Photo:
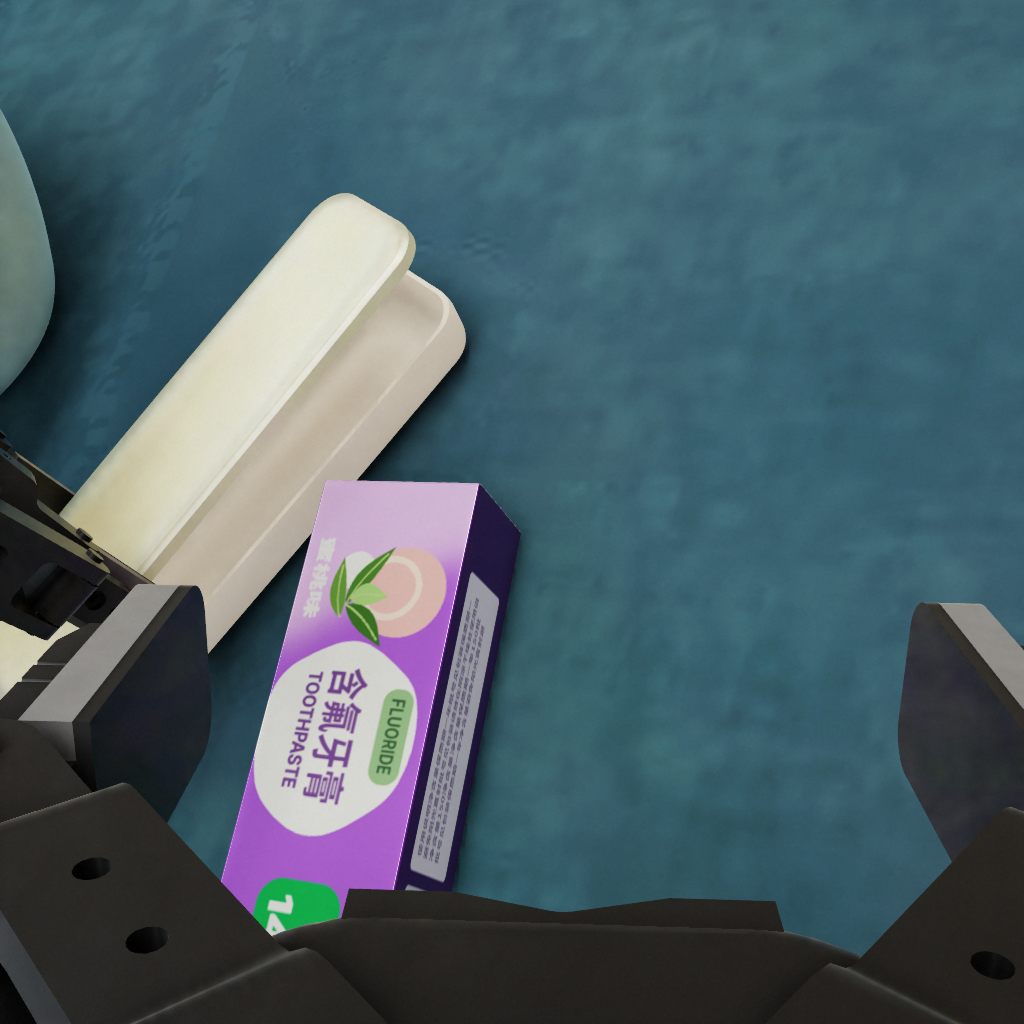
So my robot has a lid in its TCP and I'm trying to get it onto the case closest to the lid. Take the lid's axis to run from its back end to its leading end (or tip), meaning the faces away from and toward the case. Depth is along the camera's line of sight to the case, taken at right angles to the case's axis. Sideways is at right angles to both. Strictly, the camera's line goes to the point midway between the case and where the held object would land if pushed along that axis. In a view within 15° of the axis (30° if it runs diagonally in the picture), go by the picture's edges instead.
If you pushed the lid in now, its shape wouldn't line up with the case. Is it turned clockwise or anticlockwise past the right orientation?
It's turned clockwise past it.
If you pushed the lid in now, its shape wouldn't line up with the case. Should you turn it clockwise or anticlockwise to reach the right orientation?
Turn it anticlockwise.
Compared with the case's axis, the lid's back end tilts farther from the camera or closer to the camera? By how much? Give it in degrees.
farther, 8 degrees
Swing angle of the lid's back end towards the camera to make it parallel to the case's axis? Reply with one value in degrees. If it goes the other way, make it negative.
+8
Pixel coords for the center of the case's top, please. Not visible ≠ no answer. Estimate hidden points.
(235, 484)
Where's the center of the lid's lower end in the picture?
(191, 450)
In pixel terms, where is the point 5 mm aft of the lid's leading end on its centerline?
(181, 443)
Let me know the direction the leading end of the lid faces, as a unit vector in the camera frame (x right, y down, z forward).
[0.47, 0.43, 0.77]
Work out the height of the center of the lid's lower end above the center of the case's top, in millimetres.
26.5 mm
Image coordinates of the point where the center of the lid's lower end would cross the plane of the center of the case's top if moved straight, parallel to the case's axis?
(234, 485)
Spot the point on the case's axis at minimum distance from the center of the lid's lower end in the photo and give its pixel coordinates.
(192, 450)
